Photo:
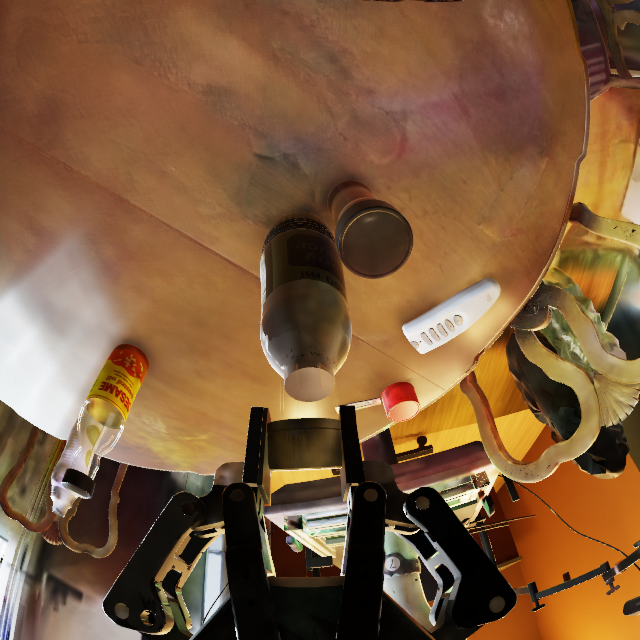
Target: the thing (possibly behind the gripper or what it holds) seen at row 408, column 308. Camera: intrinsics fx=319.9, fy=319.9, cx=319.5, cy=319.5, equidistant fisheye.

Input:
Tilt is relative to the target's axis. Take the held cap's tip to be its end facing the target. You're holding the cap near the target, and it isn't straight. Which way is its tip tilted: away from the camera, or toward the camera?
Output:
toward

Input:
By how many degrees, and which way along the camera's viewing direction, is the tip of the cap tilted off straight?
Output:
27° toward the camera

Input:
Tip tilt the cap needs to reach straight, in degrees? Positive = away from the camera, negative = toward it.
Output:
+27°

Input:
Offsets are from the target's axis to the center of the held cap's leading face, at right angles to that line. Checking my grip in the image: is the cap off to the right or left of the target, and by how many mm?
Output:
Left, 3 mm

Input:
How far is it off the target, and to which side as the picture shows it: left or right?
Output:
3 mm to the left
